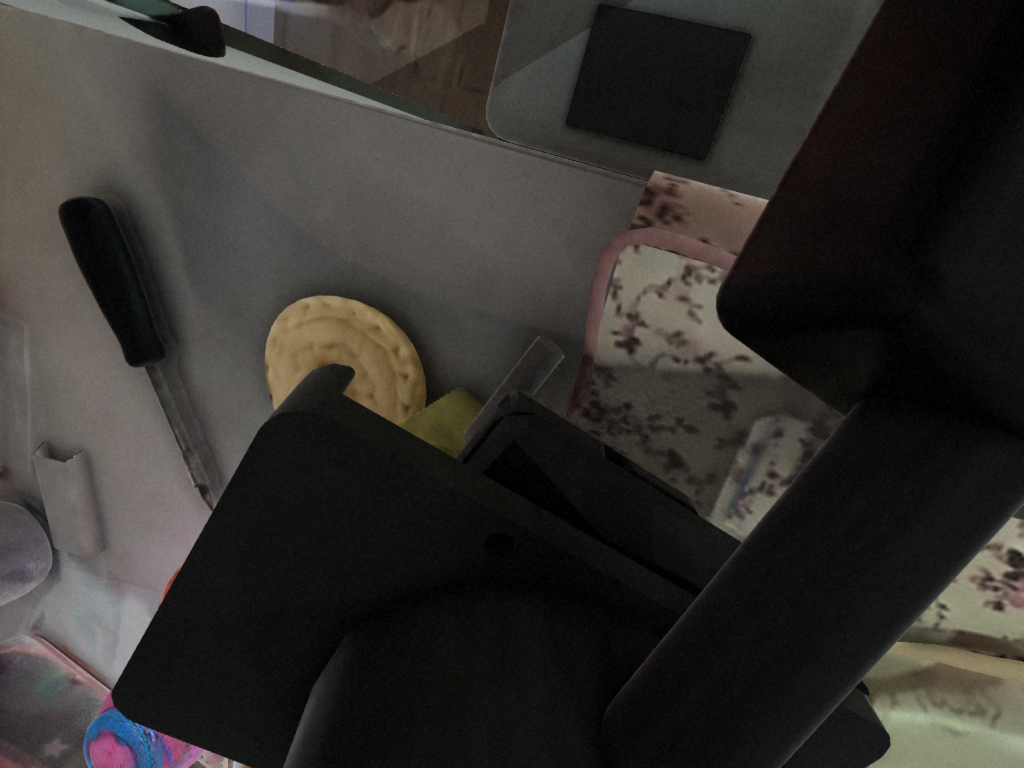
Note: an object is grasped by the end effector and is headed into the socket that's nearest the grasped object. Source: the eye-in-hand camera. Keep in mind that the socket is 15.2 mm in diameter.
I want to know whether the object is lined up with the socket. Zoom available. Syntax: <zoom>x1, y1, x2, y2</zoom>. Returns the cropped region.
<zoom>400, 370, 540, 510</zoom>
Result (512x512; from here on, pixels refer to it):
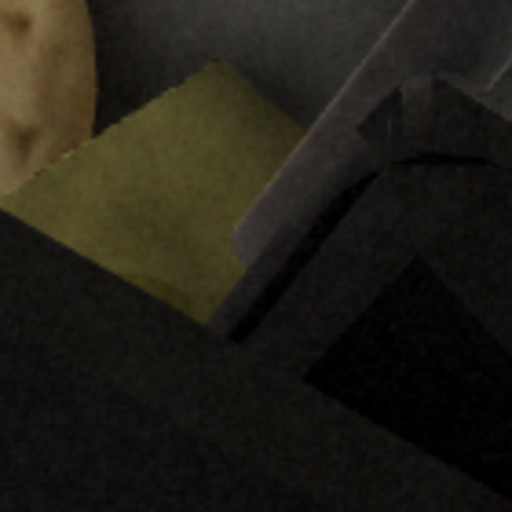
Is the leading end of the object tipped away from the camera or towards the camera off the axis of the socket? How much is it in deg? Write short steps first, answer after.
If it were straight, the object would be seen about 58° from end-on
It's seen about 59° from end-on
Its back end leans 59 - 58 = 1° away from the camera, so its leading end points towards the camera
So: 1 degree towards
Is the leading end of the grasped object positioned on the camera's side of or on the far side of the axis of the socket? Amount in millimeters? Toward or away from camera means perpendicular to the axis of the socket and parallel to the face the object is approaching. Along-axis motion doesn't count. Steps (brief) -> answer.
Leading end at [269, 272], socket at [162, 335]
Gap along the axis ≈ 7.3 mm
Pushed straight in, it lands at [227, 323]
Its miss has a component of 50.5 px away from the camera
Scale that way ≈ 6.22 px/mm
Offset = 50.5 / 6.22 = 8.1 mm
So: 8.1 mm to the far side
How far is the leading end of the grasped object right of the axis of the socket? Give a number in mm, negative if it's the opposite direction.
4.0
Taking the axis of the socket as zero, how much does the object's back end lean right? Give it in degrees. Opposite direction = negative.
-1
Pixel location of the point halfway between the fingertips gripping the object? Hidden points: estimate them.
[417, 135]
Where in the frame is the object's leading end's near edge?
[251, 295]
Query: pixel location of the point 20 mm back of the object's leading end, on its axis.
[390, 119]
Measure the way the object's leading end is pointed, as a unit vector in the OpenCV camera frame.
[-0.57, 0.72, 0.40]
